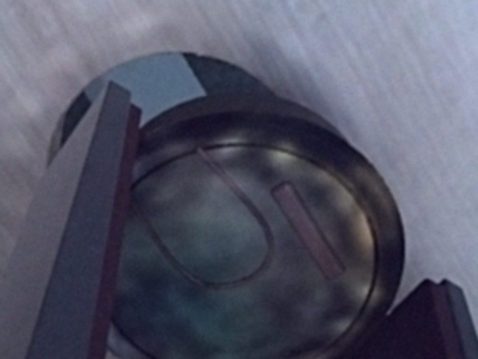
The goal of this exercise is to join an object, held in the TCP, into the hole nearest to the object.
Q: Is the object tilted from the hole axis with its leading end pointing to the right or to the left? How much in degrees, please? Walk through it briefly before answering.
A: Leading end at [234, 215]
10 mm back along its center line: [238, 249]
If it were straight, that would be at [234, 241]
The difference has a component of 4.1 px to the right
At about 6.76 px/mm, that's 4.1 / 6.76 = 0.6 mm
Its tail end leans asin(0.6 / 10) = 3° that way, so its leading end points to the left
Answer: left, 3°
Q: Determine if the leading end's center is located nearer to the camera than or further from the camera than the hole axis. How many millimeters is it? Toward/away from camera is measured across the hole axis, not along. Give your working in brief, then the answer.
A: Leading end at [234, 215], hole at [177, 182]
Gap along the axis ≈ 15.3 mm
Pushed straight in, it lands at [234, 179]
Its miss has a component of 5.4 px nearer to the camera
Scale that way ≈ 5.48 px/mm
Offset = 5.4 / 5.48 = 1.0 mm
Answer: nearer, 1.0 mm
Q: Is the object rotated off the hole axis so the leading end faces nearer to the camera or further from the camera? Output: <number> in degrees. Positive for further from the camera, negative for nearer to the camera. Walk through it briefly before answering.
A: Leading end at [234, 215]
10 mm back along its center line: [238, 249]
If it were straight, that would be at [234, 241]
The difference has a component of 7.5 px further from the camera
At about 6.14 px/mm, that's 7.5 / 6.14 = 1.2 mm
Its tail end leans asin(1.2 / 10) = 7° that way, so its leading end points nearer to the camera
Answer: -7
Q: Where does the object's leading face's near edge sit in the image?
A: [244, 90]
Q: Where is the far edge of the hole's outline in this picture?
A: [171, 299]
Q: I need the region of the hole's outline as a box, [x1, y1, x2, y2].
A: [48, 54, 308, 297]
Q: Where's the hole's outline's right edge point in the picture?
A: [309, 189]
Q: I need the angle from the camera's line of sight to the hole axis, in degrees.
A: 21°
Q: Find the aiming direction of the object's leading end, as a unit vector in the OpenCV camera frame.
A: [0.01, -0.51, 0.86]
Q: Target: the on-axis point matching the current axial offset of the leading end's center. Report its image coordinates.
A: [172, 217]
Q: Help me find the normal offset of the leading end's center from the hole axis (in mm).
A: 9.7 mm
